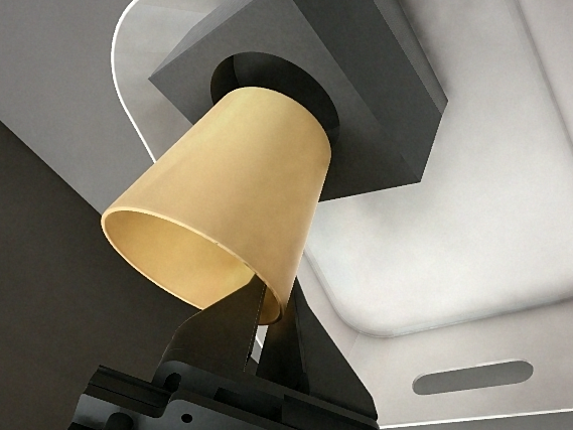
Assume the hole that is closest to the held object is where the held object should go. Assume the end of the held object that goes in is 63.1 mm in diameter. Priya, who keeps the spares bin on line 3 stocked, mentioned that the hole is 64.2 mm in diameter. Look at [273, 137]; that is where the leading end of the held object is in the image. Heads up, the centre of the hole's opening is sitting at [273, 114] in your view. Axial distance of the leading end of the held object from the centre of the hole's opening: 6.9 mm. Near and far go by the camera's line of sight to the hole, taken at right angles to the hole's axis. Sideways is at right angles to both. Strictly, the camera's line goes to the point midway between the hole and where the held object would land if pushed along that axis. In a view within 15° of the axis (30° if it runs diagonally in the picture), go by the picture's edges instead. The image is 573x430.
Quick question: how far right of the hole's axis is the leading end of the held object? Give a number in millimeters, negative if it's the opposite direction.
5.5

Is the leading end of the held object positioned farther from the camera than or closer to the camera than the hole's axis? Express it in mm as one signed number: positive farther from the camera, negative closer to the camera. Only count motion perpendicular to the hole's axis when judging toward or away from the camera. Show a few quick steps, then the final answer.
Leading end at [273, 137], hole at [273, 114]
Gap along the axis ≈ 6.9 mm
Pushed straight in, it lands at [279, 127]
Its miss has a component of 7.2 px farther from the camera
Scale that way ≈ 1.42 px/mm
Offset = 7.2 / 1.42 = 5.1 mm
=> 5.1

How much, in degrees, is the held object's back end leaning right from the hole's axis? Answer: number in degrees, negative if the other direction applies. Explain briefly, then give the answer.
Leading end at [273, 137]
50 mm back along its center line: [223, 220]
If it were straight, that would be at [224, 220]
The difference has a component of 1.4 px left
At about 2.47 px/mm, that's 1.4 / 2.47 = 0.6 mm
Its back end leans asin(0.6 / 50) = 1° that way, so its leading end points right
=> -1

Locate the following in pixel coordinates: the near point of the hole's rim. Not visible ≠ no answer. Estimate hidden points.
[300, 67]

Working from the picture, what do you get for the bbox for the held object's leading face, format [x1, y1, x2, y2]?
[218, 84, 332, 179]

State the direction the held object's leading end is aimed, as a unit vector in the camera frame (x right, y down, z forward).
[0.40, -0.77, 0.49]

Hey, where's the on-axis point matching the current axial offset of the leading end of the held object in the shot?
[267, 124]

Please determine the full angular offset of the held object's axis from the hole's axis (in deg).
1°
